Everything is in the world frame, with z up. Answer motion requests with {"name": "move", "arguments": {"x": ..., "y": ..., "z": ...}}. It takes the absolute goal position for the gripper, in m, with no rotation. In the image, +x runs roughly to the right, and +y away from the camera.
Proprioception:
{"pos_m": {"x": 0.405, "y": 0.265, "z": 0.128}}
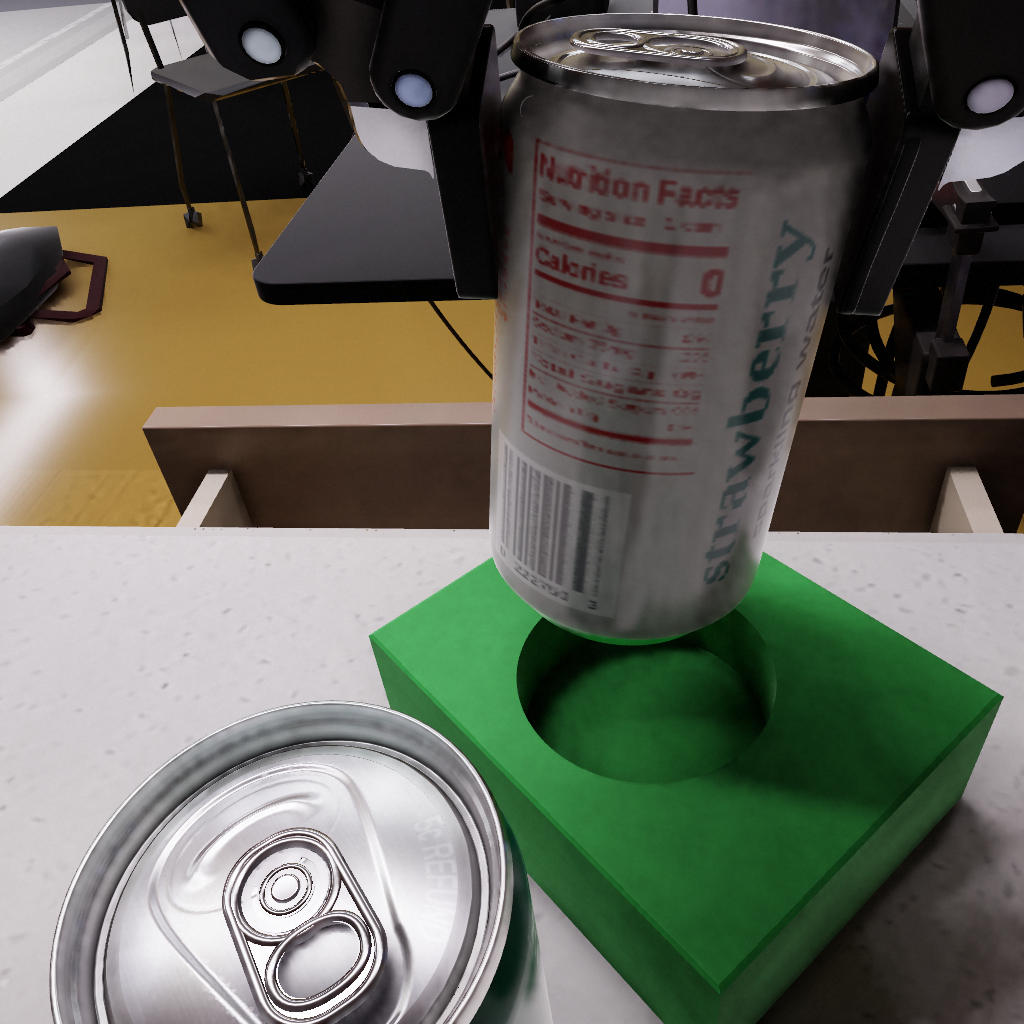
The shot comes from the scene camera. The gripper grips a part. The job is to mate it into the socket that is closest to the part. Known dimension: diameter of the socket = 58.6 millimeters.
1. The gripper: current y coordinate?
0.265

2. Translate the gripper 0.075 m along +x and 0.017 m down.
{"name": "move", "arguments": {"x": 0.480, "y": 0.265, "z": 0.111}}
